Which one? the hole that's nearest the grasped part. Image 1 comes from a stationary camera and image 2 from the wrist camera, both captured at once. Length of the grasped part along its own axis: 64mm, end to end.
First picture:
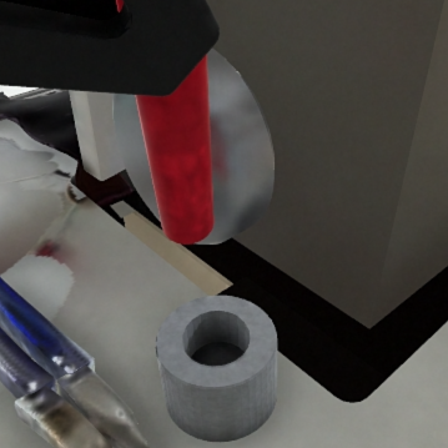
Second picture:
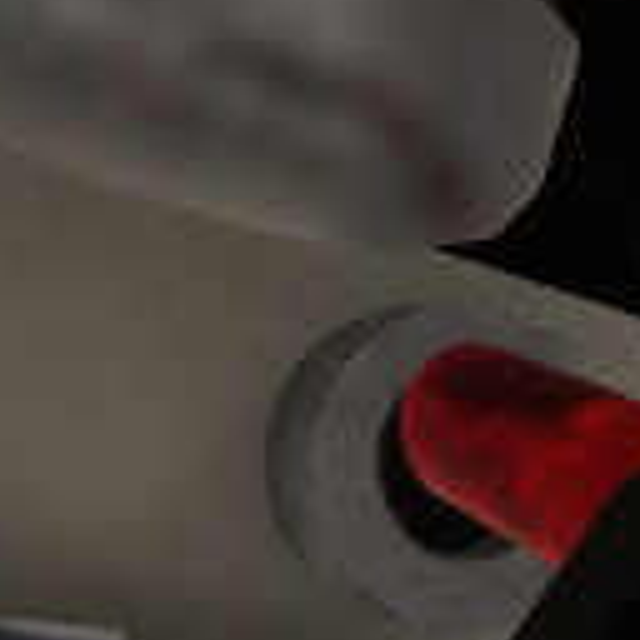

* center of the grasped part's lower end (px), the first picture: [188, 223]
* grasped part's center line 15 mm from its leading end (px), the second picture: [544, 455]
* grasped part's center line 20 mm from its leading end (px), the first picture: [179, 157]
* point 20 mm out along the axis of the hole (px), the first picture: [210, 276]
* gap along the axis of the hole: 29.9 mm

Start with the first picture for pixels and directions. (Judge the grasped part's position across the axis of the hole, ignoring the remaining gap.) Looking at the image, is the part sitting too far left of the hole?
Yes
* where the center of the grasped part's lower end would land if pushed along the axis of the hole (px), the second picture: [382, 418]
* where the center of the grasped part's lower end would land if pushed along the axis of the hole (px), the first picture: [198, 314]
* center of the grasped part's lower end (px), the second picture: [469, 422]
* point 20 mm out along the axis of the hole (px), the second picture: [531, 469]

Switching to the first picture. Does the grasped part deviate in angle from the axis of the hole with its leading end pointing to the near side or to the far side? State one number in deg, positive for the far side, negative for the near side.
+11

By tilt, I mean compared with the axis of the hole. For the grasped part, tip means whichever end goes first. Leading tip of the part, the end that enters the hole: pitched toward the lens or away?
Away
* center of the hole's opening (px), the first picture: [216, 336]
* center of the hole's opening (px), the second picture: [467, 463]

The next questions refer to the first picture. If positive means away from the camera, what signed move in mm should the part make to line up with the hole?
-8.4 mm

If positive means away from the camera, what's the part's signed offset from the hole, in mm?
+8.4 mm
